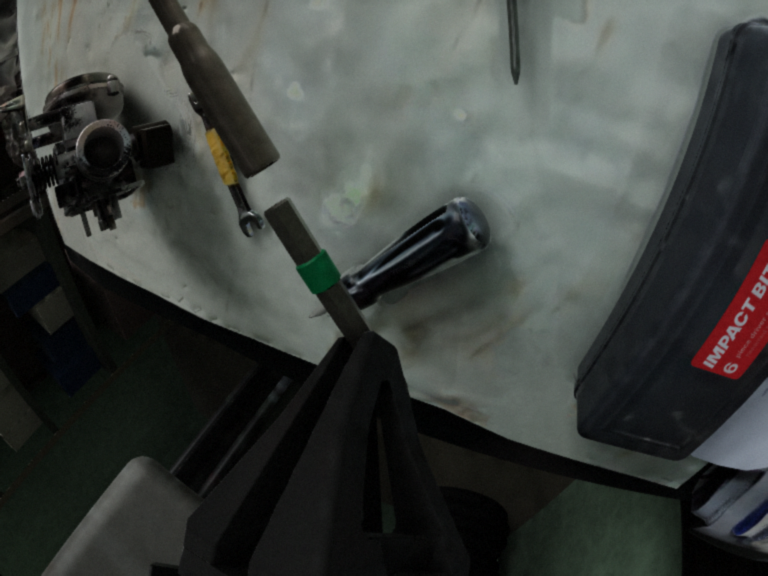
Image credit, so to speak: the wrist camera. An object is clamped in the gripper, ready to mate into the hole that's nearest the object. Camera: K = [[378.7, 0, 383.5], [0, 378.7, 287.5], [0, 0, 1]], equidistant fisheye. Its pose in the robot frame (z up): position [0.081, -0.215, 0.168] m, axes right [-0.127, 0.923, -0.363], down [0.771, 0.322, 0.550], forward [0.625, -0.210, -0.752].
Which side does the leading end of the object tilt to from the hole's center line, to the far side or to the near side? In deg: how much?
0.0°

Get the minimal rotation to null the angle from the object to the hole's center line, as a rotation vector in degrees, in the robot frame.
[0, 1, 1]

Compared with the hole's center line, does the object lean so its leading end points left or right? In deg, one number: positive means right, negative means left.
0.9

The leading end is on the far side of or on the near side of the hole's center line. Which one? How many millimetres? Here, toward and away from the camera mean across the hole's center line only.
Hard to tell from this view: probably between 11 mm to the near side and 8 mm to the far side. I'd look again from closer, or from another side.

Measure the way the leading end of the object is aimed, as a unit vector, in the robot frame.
[-0.78, -0.62, 0.00]
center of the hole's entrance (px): x=264, y=168
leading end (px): x=275, y=204
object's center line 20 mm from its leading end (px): x=312, y=261
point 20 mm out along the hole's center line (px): x=299, y=224
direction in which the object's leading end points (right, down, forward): [-0.48, -0.80, -0.36]
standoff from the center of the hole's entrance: 11 mm
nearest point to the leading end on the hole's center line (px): x=283, y=198
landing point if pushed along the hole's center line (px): x=255, y=172
